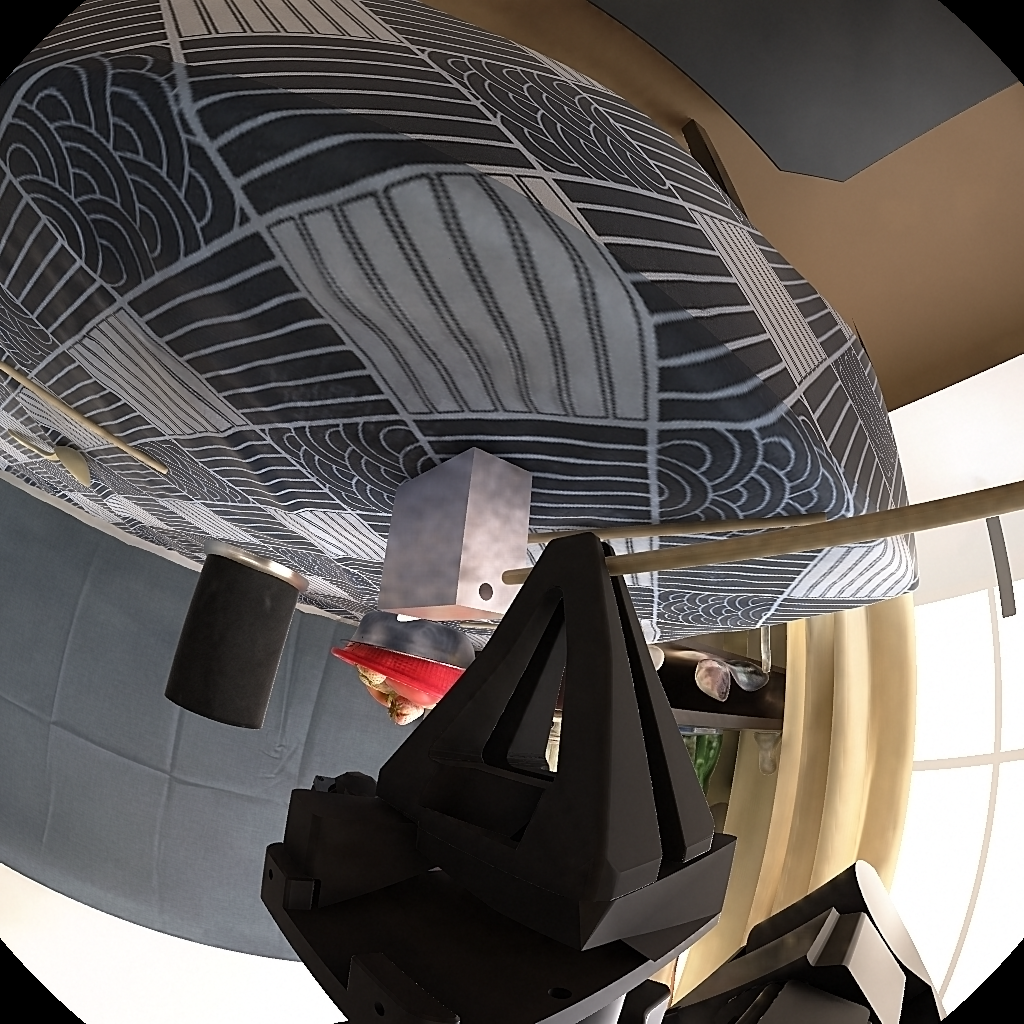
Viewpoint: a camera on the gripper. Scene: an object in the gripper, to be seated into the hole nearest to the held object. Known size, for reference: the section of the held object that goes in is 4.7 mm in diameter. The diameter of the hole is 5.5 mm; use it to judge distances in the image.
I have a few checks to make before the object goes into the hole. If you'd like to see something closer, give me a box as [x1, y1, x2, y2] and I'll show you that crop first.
[460, 520, 560, 620]
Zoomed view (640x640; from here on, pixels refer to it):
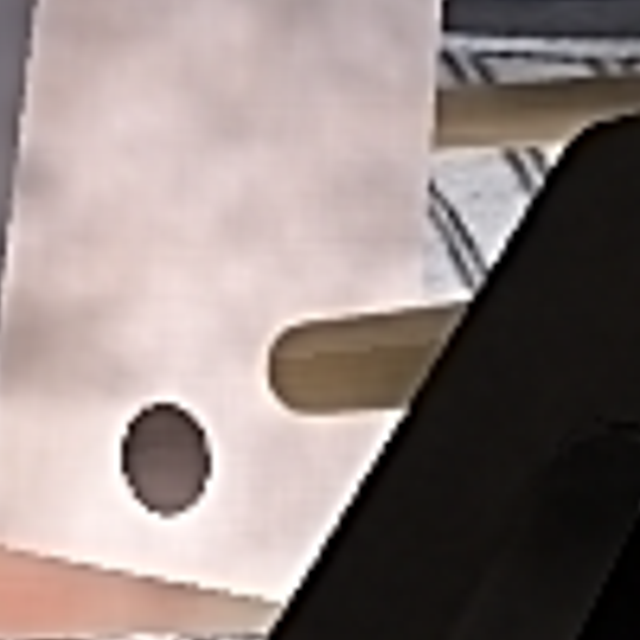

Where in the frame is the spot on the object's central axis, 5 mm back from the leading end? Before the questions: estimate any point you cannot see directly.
x=368, y=362

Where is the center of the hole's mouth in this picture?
x=166, y=459

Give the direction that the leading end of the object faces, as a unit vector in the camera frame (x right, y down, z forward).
[-0.68, 0.17, 0.72]

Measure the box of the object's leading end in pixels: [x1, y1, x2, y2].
[258, 323, 328, 417]

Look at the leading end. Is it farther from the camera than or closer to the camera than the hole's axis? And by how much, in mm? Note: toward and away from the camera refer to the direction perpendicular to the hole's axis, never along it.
2.0 mm farther

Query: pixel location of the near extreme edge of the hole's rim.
x=120, y=465

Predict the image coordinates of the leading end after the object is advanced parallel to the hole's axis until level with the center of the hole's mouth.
x=189, y=385

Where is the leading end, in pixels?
x=293, y=370

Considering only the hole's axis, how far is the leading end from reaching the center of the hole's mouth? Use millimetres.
7.7 mm
